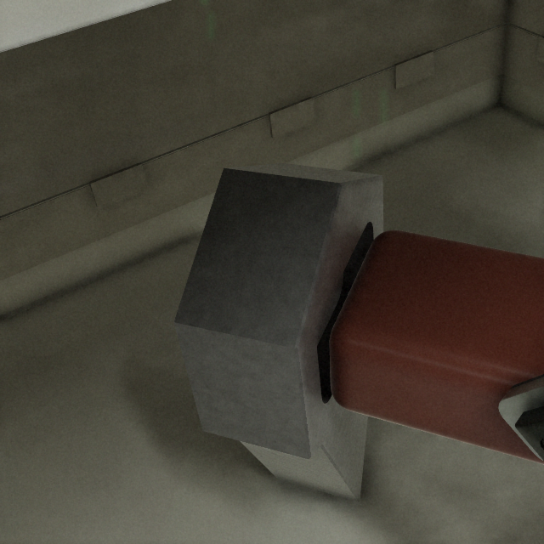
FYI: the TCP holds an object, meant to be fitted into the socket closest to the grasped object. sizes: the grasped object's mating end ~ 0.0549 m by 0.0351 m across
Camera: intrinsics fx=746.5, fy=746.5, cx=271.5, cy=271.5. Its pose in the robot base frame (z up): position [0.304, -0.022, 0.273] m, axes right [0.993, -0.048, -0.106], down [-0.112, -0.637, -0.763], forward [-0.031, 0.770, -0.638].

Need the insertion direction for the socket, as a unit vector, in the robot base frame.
[-0.91, 0.42, 0.00]
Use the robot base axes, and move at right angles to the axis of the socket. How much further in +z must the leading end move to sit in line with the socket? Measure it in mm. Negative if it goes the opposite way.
0.6
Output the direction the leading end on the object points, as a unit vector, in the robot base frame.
[-0.91, 0.42, 0.05]
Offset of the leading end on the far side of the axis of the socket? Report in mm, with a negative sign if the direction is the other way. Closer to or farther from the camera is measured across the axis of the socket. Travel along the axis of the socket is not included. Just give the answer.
0.1
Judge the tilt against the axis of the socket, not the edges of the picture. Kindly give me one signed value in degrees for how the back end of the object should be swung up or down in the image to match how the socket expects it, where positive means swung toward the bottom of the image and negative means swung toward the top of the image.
-2°
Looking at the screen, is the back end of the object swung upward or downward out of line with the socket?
downward
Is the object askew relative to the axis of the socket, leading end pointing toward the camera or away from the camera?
toward
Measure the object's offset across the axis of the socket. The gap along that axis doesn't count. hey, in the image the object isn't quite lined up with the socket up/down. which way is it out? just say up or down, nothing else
down
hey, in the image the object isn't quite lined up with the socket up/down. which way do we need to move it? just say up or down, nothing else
up
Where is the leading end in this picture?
[351, 312]
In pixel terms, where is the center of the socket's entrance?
[348, 309]
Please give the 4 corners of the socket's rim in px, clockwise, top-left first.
[372, 211], [375, 294], [323, 414], [315, 329]
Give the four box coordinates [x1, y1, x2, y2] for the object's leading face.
[325, 230, 373, 399]
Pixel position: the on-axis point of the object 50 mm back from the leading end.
[516, 350]
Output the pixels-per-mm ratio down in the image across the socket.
3.2
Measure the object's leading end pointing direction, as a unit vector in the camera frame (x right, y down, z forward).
[-0.93, -0.20, 0.32]
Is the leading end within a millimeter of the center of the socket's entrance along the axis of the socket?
yes
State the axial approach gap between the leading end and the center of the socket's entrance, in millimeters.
0.8 mm
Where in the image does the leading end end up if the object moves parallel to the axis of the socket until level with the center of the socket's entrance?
[348, 311]
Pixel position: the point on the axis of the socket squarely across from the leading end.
[351, 310]
